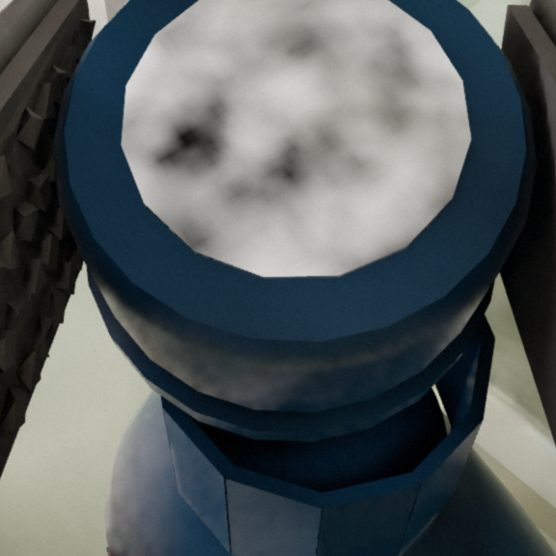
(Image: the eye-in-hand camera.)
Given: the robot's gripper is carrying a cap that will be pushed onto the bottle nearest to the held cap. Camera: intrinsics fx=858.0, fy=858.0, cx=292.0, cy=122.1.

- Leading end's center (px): (291, 233)
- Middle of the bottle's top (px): (323, 331)
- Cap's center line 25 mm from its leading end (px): (296, 112)
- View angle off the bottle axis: 31°
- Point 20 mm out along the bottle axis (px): (334, 213)
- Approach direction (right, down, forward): [-0.02, 0.70, 0.71]
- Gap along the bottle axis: 7.5 mm
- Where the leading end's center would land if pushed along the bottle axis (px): (290, 273)
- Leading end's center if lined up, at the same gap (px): (327, 292)
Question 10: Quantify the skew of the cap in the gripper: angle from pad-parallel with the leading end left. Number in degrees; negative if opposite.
1
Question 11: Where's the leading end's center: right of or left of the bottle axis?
Left
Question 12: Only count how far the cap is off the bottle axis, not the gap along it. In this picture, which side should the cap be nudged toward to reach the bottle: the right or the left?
It should be nudged toward the right.
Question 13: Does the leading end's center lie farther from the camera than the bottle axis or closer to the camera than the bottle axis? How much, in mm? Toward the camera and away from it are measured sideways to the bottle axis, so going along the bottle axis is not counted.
Farther, 7.0 mm
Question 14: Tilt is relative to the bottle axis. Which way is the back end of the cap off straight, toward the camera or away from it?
Toward the camera, by 15°.
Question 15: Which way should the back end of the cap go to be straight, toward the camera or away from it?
Away from the camera, by 15°.
